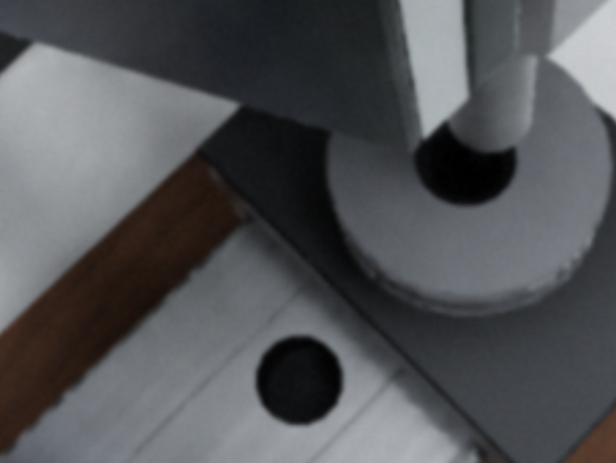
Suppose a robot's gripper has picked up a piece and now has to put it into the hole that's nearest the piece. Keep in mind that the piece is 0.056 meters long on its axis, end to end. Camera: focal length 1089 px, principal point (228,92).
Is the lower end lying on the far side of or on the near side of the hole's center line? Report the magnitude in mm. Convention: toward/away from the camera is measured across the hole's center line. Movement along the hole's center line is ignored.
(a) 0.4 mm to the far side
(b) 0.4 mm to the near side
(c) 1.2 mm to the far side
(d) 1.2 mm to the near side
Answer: d

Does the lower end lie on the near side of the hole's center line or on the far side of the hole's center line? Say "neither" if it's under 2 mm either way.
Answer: neither

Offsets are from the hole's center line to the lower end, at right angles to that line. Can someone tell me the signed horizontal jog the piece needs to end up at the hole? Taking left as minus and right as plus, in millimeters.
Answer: -1.7 mm

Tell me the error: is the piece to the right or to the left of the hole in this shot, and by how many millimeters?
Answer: To the right, 1.7 millimeters

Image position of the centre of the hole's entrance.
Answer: (465,158)

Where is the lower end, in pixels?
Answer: (489,118)

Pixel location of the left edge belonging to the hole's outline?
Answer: (421,155)

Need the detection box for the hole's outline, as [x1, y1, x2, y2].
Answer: [422, 119, 508, 198]

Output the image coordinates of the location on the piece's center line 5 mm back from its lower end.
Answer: (488,92)

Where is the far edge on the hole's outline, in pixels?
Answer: (467,118)

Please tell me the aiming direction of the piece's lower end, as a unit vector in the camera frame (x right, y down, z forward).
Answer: [0.22, 0.39, 0.90]

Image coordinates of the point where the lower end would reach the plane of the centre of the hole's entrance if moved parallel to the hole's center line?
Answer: (484,172)
